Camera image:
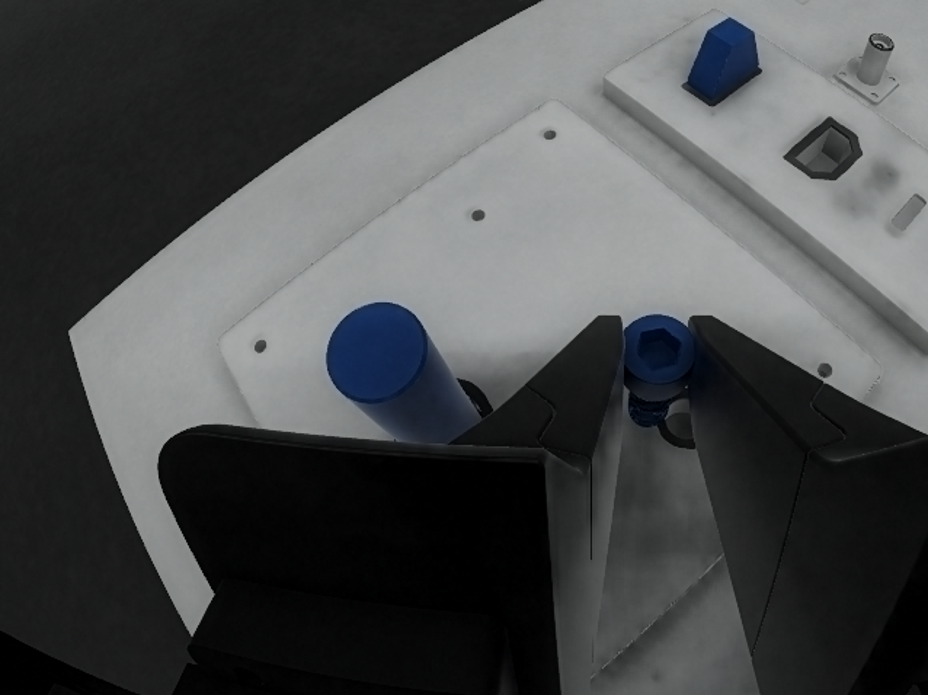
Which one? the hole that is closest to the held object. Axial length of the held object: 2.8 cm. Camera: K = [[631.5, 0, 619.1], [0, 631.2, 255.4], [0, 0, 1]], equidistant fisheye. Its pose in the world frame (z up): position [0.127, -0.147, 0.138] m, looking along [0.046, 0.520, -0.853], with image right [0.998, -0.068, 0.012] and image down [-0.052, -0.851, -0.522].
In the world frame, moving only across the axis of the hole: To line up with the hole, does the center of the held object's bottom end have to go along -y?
Yes

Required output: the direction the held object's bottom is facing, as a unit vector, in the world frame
[-0.01, -0.05, -1.00]

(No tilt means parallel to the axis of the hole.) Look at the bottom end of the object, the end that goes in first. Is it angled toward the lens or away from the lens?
toward

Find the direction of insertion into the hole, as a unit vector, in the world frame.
[0.00, 0.00, -1.00]
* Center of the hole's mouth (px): [686, 418]
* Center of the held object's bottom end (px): [647, 408]
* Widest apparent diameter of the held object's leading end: 41 px
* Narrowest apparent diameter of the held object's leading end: 37 px
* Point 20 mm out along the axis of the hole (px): [699, 385]
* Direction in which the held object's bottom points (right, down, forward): [-0.02, 0.56, 0.83]
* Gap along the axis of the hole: 0 mm
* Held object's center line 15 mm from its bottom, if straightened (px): [652, 383]
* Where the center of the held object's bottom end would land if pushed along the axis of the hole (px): [647, 409]
